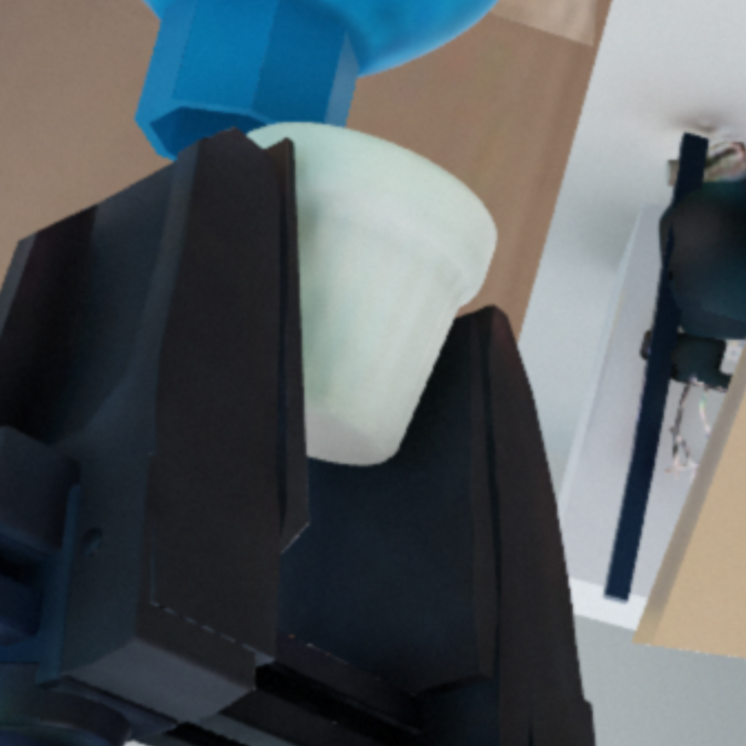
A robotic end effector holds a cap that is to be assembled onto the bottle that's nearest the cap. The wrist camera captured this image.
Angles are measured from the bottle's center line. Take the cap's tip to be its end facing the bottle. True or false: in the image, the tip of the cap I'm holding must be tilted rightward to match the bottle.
False
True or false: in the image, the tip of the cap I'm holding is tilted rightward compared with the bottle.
True
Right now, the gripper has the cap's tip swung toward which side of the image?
Right
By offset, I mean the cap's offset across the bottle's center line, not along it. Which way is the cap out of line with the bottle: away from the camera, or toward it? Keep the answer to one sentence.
It is out of line toward the camera.
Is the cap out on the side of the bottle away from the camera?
No
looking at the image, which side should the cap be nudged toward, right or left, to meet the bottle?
left
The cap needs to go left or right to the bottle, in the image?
Left
